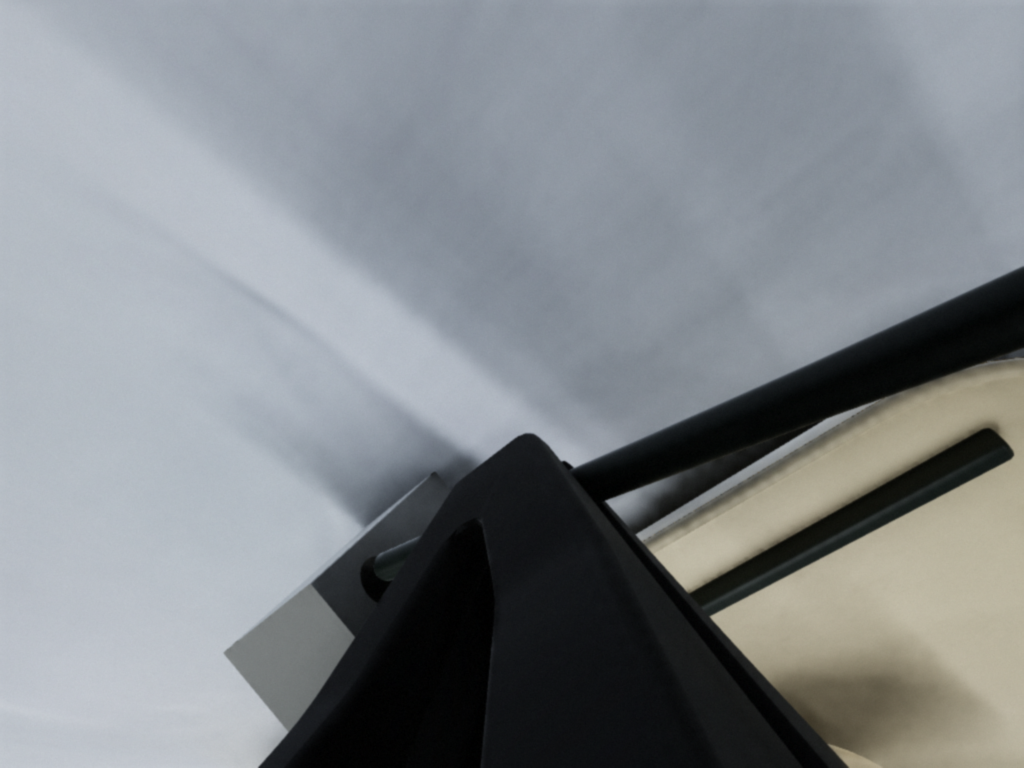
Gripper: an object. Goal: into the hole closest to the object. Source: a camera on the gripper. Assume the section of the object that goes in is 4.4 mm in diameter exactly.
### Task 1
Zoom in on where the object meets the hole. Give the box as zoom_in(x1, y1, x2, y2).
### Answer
zoom_in(310, 530, 470, 690)
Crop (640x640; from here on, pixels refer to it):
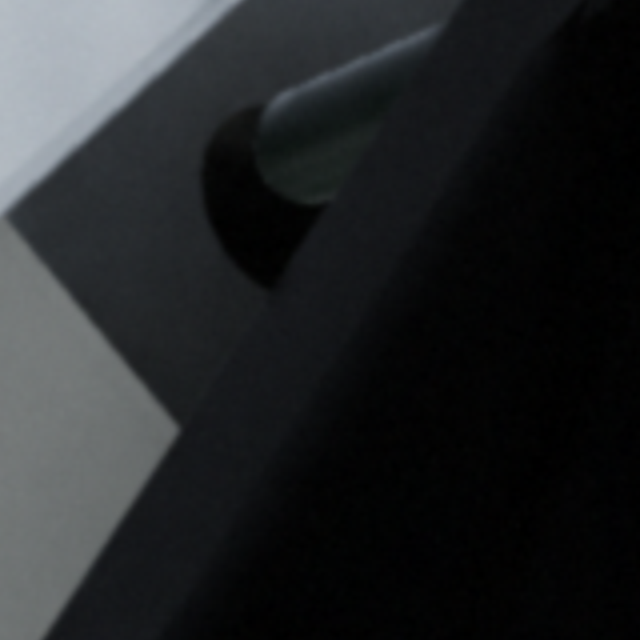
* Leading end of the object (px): (291, 151)
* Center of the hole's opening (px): (288, 200)
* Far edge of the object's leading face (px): (331, 124)
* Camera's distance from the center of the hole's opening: 10.5 cm
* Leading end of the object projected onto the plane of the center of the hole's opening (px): (217, 207)
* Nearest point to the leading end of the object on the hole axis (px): (362, 146)
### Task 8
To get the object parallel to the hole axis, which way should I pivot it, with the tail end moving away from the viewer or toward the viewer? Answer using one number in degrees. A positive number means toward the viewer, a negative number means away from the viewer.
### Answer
-12
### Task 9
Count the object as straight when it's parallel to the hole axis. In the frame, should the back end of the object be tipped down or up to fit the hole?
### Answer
up
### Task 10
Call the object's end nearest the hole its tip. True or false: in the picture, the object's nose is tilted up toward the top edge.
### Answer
True
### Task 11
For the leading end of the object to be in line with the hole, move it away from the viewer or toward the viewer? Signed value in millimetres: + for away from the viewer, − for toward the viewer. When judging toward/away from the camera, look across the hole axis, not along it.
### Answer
3.3
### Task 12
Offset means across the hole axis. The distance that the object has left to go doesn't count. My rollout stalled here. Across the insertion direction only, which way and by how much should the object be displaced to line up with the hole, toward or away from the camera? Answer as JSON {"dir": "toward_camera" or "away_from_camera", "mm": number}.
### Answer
{"dir": "away_from_camera", "mm": 3.3}
